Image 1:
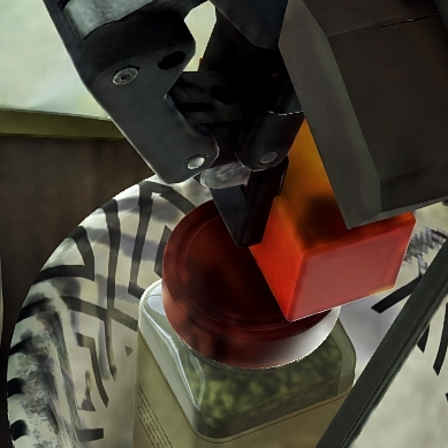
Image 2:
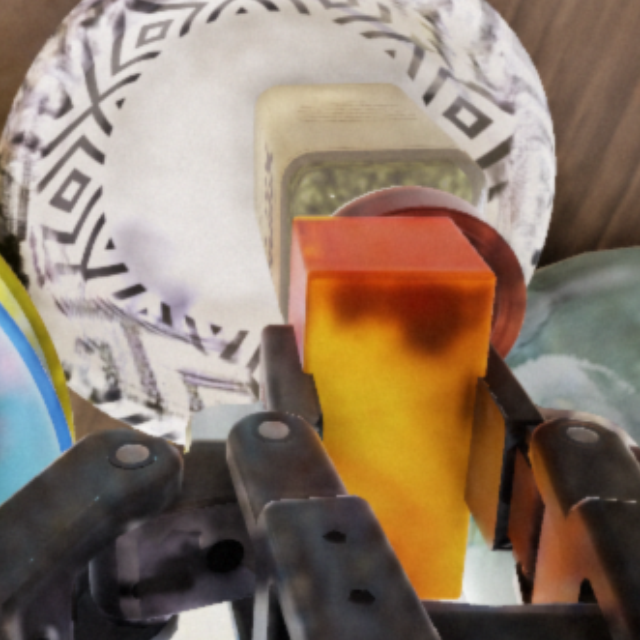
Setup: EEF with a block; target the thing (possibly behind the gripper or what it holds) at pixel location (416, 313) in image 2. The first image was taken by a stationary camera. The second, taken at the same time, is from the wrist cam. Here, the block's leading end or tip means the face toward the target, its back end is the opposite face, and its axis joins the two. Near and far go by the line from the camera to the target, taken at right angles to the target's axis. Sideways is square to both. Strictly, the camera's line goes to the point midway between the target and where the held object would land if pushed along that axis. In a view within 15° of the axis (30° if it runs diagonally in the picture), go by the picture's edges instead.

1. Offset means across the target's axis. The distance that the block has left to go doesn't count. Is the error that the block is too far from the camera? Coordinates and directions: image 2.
Yes
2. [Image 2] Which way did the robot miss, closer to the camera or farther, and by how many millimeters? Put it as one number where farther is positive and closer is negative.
+1 mm
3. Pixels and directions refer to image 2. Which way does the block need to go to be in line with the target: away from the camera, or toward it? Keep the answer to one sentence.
It needs to go toward the camera.
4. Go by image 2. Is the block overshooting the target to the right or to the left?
left
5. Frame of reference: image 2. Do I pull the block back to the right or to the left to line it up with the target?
right
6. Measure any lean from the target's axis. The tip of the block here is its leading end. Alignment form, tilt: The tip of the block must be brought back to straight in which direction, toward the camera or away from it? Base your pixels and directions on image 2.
The tip must be brought back 4° toward the camera.
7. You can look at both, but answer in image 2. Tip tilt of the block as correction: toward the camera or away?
As correction, the tip should be tilted 4° toward the camera.
